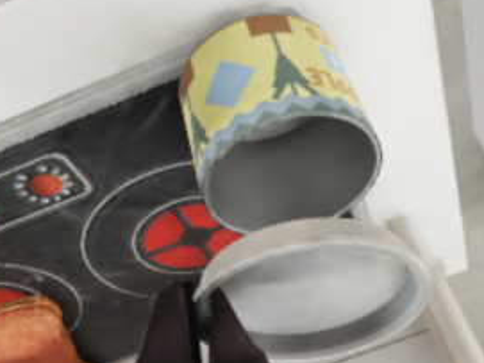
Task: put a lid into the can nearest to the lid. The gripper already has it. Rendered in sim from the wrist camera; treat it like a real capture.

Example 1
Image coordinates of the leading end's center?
(305, 279)

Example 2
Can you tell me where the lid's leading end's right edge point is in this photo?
(410, 257)

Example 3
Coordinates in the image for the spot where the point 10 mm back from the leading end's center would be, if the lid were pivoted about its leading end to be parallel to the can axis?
(315, 310)

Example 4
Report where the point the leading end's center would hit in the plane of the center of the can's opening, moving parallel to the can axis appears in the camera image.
(266, 153)

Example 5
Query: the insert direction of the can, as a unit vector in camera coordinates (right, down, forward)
[-0.22, -0.75, 0.63]

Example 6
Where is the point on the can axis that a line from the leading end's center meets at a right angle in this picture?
(334, 302)

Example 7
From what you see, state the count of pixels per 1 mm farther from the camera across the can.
1.8

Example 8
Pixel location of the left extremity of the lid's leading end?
(204, 300)

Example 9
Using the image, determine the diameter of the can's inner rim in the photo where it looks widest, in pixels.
174 px

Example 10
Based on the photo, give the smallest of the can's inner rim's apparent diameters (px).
108 px

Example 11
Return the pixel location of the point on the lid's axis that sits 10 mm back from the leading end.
(311, 311)

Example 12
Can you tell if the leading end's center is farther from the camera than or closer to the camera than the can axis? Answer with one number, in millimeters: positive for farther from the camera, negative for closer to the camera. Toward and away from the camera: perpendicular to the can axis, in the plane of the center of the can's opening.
-18

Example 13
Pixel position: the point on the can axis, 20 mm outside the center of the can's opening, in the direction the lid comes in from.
(309, 226)

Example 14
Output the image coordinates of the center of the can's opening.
(293, 180)

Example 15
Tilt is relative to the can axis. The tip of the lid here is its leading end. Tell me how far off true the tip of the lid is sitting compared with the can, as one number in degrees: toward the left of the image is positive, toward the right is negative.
-7°

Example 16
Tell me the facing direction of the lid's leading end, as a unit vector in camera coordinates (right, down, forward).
[-0.11, -0.78, 0.62]

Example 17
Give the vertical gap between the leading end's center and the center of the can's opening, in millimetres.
49 mm
